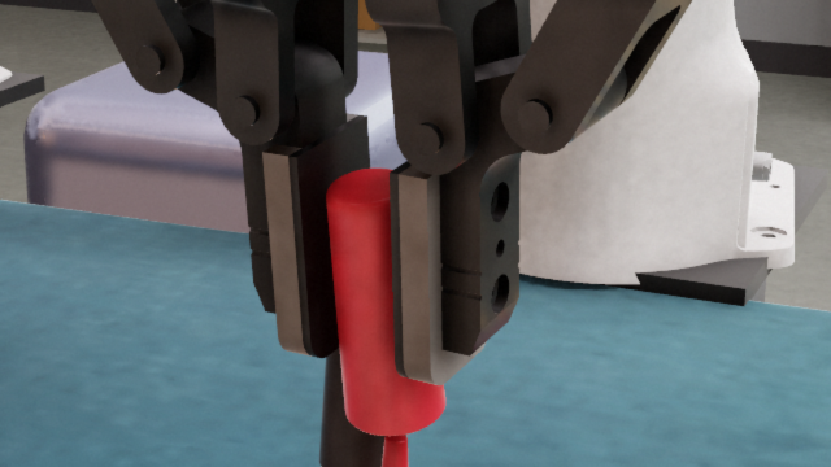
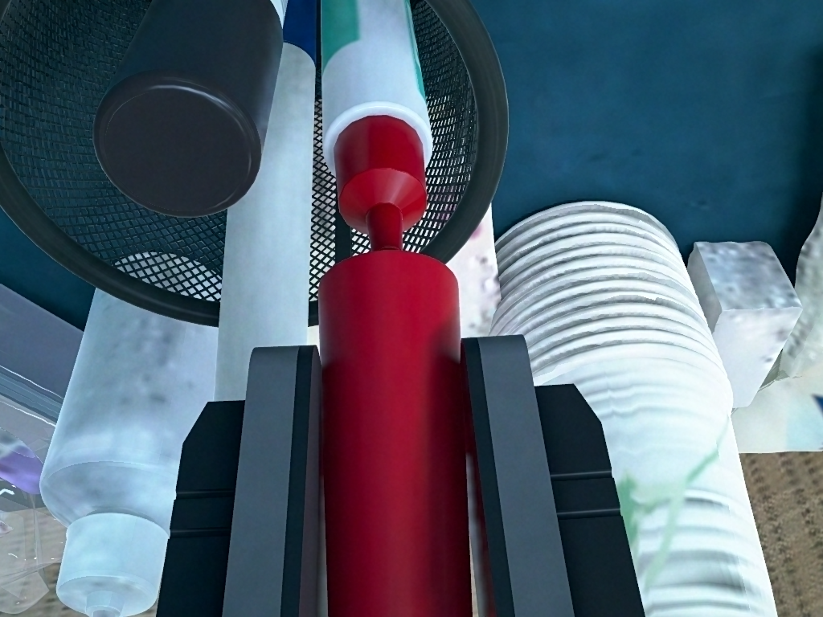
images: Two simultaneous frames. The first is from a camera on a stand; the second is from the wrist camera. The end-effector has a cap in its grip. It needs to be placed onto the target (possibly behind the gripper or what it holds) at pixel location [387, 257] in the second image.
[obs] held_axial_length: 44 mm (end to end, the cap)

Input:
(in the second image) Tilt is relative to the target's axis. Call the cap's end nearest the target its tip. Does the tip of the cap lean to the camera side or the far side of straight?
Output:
It leans to the camera side, by 12°.

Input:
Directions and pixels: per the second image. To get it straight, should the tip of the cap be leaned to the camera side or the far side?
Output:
Lean it 12° to the far side.
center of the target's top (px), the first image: (396, 436)
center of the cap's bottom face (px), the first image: (395, 407)
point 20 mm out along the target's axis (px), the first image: (397, 330)
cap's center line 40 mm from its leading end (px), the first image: (371, 205)
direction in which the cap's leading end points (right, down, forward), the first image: [0.09, 0.87, 0.48]
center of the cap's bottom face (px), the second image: (388, 289)
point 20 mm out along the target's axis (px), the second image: (391, 378)
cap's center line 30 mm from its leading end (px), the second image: (396, 525)
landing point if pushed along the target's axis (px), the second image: (387, 258)
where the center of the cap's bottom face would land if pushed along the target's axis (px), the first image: (395, 436)
